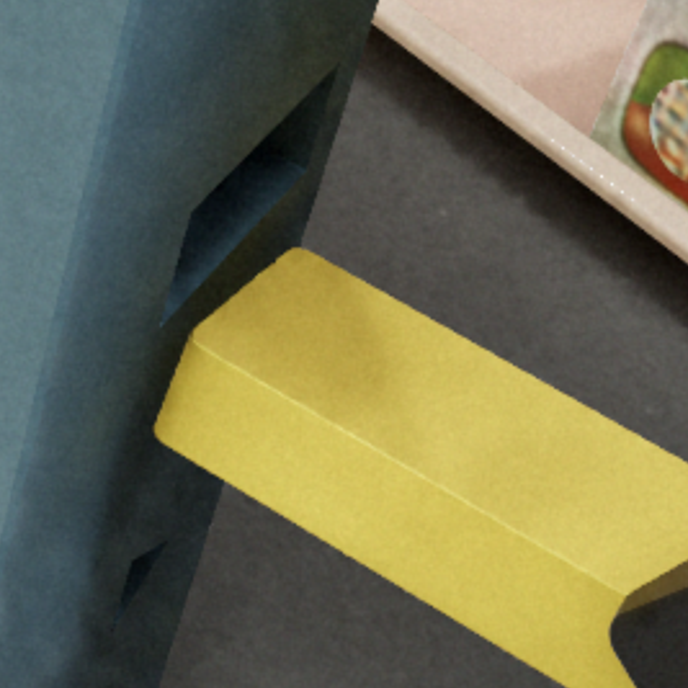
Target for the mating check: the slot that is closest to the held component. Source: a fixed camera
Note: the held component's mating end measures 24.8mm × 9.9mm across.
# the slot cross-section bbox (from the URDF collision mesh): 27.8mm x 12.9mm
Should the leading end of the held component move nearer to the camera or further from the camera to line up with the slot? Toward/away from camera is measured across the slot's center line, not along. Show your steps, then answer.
Leading end at (222, 332), slot at (253, 190)
Gap along the axis ≈ 2.4 mm
Pushed straight in, it lands at (198, 319)
Its miss has a component of 12.9 px further from the camera
Scale that way ≈ 2.7 px/mm
Offset = 12.9 / 2.7 = 4.8 mm
So: Nearer
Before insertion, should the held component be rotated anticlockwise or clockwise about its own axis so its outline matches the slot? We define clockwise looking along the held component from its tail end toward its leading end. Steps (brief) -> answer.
Across its leading end, its midline runs from (203, 378) to (241, 285)
Matched to the slot, that would run from (209, 372) to (235, 291)
So it's rolled about 14° clockwise
So: Anticlockwise
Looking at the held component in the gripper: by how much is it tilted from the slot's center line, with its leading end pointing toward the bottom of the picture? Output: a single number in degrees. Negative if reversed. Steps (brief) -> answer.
Leading end at (222, 332)
30 mm back along its center line: (529, 510)
If it were straight, that would be at (533, 503)
The difference has a component of 7.1 px toward the bottom of the picture
At about 12.13 px/mm, that's 7.1 / 12.13 = 0.6 mm
Its tail end leans asin(0.6 / 30) = 1° that way, so its leading end points toward the top of the picture
So: -1
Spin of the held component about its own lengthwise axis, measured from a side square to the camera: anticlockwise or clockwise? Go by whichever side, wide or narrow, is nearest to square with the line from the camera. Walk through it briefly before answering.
Across its leading end, its midline runs from (203, 378) to (241, 285)
Square to the camera, that would run from (194, 382) to (250, 282)
So it's rolled about 30° anticlockwise
So: Anticlockwise
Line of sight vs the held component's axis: 77°
